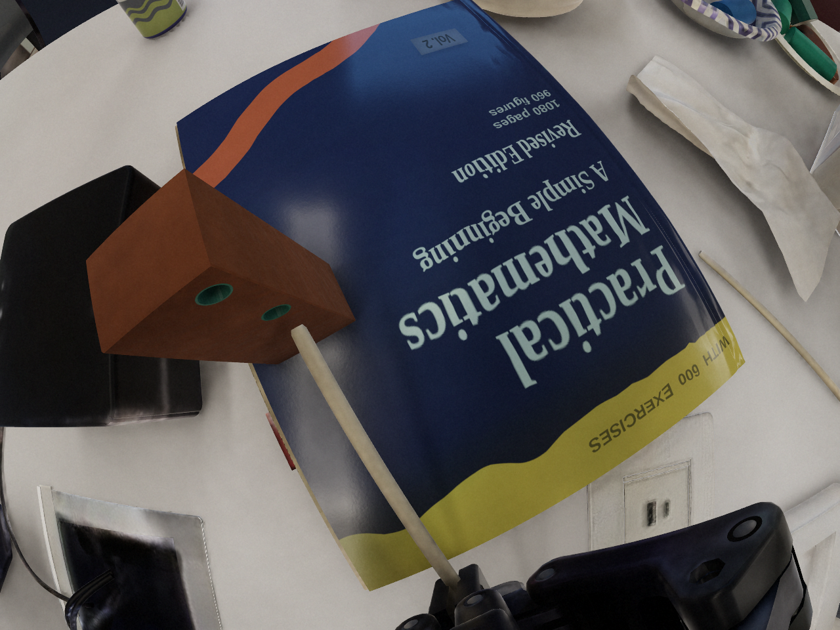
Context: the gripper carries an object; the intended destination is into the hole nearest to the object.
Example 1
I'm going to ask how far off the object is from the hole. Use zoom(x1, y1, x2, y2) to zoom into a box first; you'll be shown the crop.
zoom(210, 270, 360, 420)
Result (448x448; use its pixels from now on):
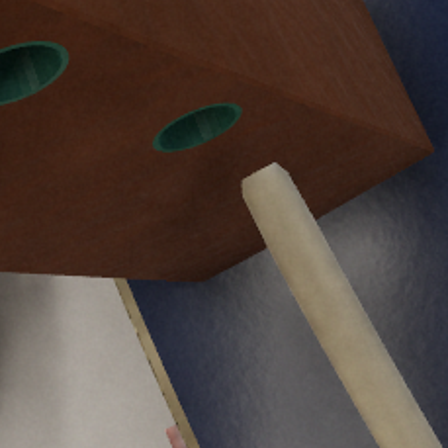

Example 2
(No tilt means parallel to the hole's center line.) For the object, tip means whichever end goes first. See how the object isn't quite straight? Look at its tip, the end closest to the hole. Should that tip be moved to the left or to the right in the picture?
Right

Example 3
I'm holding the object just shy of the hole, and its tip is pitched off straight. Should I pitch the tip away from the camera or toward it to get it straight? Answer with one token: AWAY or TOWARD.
AWAY

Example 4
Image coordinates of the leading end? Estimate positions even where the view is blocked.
[258, 171]

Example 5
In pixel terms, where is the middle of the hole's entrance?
[197, 127]

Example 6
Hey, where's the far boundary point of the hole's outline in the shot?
[203, 141]

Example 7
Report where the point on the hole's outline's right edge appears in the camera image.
[236, 111]

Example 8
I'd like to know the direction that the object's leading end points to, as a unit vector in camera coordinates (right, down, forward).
[-0.45, -0.89, -0.11]

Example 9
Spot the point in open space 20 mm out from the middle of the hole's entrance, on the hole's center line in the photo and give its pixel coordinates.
[289, 340]

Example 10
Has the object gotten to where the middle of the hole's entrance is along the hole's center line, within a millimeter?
no

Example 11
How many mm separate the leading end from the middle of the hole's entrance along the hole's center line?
5.9 mm

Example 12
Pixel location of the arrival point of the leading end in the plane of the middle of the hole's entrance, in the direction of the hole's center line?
[232, 110]

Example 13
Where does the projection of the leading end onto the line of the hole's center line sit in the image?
[222, 188]
